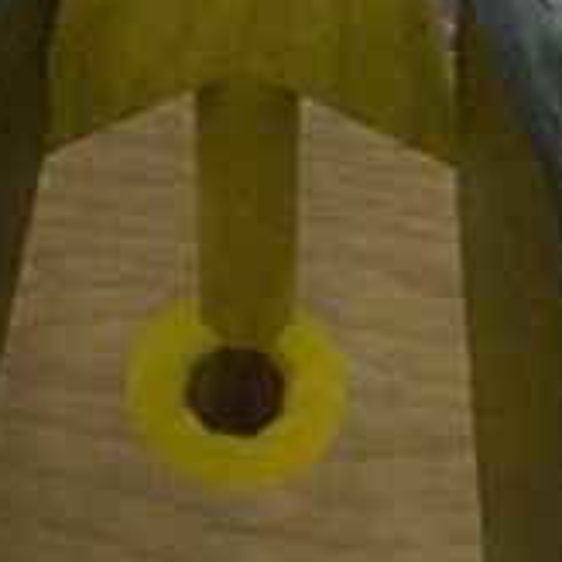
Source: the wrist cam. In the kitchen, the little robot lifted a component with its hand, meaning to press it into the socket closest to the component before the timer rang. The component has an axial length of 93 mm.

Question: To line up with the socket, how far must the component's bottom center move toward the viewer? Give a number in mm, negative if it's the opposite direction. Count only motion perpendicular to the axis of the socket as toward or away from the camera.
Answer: 0

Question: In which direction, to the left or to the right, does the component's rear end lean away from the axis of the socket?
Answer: left

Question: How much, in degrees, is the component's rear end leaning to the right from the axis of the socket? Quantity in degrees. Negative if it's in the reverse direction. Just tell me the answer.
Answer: -7
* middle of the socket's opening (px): (237, 384)
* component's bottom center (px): (248, 319)
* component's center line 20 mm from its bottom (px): (248, 185)
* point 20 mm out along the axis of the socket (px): (260, 261)
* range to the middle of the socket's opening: 19.2 cm
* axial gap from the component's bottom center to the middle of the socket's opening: 11 mm
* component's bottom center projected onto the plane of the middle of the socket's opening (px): (236, 385)
